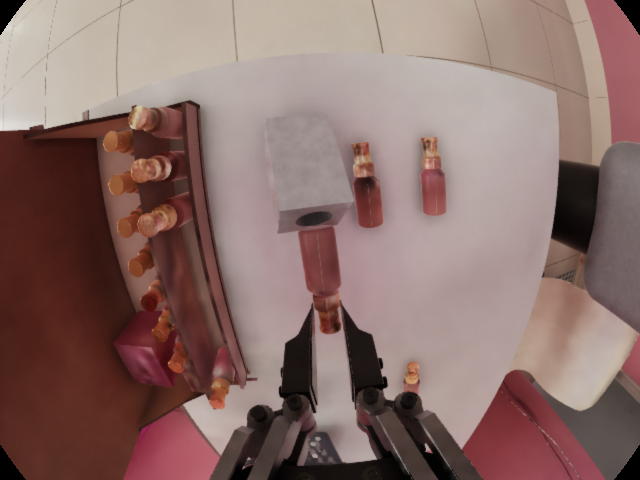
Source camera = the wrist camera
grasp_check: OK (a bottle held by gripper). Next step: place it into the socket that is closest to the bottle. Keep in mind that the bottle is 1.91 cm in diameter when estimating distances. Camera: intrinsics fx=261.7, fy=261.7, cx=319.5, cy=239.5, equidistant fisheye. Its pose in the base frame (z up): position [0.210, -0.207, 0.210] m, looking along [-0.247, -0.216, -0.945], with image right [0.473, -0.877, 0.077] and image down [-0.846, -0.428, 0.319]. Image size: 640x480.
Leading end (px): (315, 227)
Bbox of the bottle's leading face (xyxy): [297, 223, 333, 231]
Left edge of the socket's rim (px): (295, 223)
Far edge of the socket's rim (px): (315, 224)
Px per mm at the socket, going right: 1.9
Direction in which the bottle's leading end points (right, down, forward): [-0.14, -0.97, -0.19]
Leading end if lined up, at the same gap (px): (316, 229)
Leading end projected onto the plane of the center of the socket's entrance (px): (313, 216)
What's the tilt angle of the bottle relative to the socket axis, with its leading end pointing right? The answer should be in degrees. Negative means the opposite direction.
4
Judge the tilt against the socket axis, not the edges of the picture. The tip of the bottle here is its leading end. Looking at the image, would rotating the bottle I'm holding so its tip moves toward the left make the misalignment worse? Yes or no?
No
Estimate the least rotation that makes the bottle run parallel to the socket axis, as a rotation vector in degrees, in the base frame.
[-14, 21, 3]
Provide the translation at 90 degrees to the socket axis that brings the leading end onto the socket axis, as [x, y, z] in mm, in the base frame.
[-1.8, -1.6, -3.7]
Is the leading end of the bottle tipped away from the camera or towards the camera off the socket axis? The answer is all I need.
Towards
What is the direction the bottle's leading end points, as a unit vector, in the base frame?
[0.80, 0.58, -0.14]
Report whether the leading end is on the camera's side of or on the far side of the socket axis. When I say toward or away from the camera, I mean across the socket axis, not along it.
Camera's side
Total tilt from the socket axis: 26°
